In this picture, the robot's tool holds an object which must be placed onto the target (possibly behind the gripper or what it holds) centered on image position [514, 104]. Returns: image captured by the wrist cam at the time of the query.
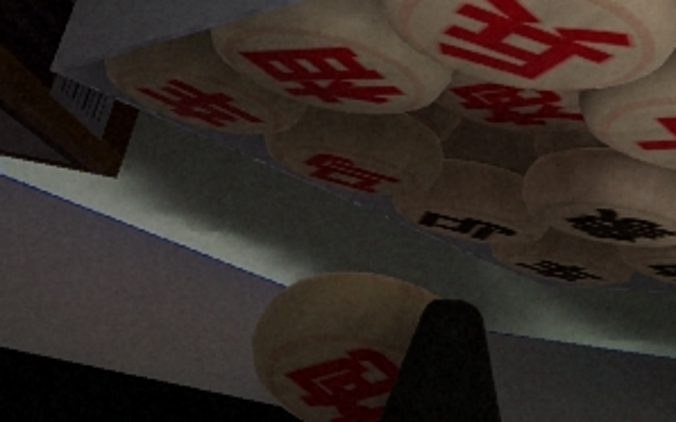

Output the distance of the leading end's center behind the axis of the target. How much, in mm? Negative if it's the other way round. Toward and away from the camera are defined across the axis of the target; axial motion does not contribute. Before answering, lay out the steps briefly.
Leading end at [373, 330], target at [514, 104]
Gap along the axis ≈ 30.8 mm
Pushed straight on, it lands at [422, 91]
Its miss has a component of 4.5 px away from the viewer
Scale that way ≈ 2.76 px/mm
Offset = 4.5 / 2.76 = 1.6 mm
Answer: 1.6
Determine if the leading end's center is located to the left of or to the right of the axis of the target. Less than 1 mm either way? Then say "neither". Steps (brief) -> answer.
Leading end at [373, 330], target at [514, 104]
Gap along the axis ≈ 30.8 mm
Pushed straight on, it lands at [422, 91]
Its miss has a component of 93.1 px to the left
Scale that way ≈ 7.75 px/mm
Offset = 93.1 / 7.75 = 12.0 mm
Answer: Left
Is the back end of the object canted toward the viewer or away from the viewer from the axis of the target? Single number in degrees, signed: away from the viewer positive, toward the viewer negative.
-27
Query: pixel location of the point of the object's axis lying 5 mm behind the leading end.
[365, 368]
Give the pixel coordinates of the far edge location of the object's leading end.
[368, 386]
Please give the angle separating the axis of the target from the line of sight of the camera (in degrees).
69°
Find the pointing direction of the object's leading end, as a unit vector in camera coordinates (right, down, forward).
[0.17, -0.63, 0.76]
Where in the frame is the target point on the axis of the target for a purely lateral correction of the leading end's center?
[475, 350]
